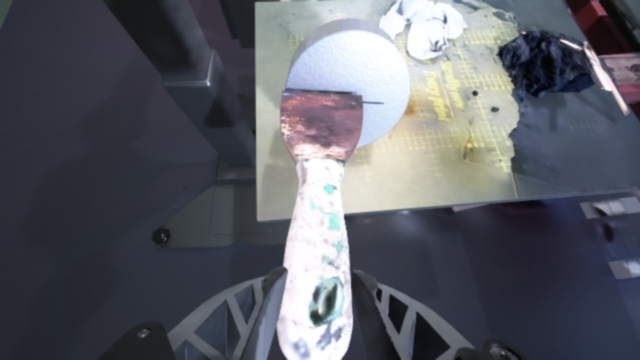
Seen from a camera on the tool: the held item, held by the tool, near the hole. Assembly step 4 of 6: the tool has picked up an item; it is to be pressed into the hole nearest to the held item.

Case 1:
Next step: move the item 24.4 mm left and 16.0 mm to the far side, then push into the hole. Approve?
No. That move goes the wrong way. Move the item 24.4 mm right and 16.0 mm to the far side. Then guide it straight in.
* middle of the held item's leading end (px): [322, 93]
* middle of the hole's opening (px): [346, 101]
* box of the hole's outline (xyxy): [308, 98, 384, 104]
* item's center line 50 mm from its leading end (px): [321, 121]
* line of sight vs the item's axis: 27.5 degrees
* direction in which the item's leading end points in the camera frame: [0.02, -0.74, 0.67]
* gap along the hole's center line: 7.3 mm
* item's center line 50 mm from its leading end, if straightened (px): [322, 121]
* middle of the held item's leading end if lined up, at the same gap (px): [347, 105]
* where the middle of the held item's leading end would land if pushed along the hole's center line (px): [322, 89]
